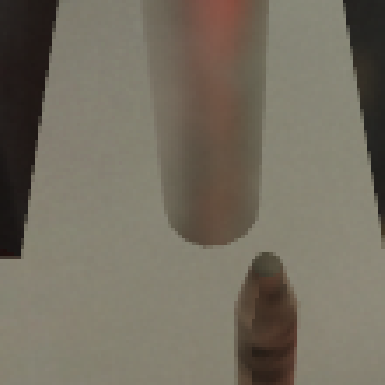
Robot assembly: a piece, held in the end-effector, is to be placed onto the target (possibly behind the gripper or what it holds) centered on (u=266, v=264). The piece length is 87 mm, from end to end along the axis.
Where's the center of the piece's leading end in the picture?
(212, 204)
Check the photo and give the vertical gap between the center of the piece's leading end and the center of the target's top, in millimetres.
9.7 mm
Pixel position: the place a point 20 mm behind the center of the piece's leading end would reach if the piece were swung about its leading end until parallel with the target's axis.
(206, 110)
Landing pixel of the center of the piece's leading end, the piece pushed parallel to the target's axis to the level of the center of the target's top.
(214, 242)
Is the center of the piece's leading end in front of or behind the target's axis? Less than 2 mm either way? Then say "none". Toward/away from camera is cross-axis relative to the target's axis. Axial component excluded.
Behind
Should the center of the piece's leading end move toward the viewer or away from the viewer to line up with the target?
Toward
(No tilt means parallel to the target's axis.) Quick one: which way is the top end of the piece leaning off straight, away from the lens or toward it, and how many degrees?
Toward the lens, 8°
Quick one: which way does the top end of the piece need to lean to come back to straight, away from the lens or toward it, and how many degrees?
Away from the lens, 8°
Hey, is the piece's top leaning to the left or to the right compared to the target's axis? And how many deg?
Right, 1 degree
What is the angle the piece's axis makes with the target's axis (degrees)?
8 degrees
